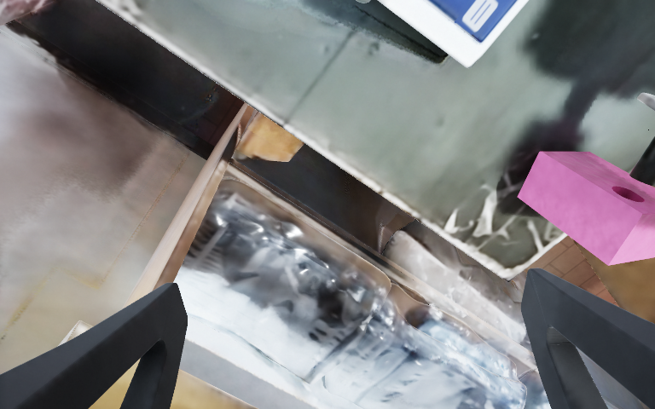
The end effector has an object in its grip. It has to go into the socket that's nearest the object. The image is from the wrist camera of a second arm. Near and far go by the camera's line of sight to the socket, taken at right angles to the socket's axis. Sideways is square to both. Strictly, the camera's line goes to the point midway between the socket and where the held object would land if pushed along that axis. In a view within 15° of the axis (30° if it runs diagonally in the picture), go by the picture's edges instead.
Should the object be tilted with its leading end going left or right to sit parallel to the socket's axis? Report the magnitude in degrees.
right, 1.4°
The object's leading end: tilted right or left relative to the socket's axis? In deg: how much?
left, 1.4°
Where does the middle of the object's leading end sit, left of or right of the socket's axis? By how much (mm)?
right, 3 mm
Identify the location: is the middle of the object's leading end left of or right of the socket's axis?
right
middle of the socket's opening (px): [628, 194]
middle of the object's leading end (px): [643, 180]
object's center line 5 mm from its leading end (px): [648, 173]
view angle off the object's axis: 79.4°
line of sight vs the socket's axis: 72.9°
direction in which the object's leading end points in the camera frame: [-0.27, 0.84, 0.46]
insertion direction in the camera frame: [-0.20, 0.84, 0.51]
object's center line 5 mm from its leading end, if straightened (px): [648, 173]
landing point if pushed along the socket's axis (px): [633, 196]
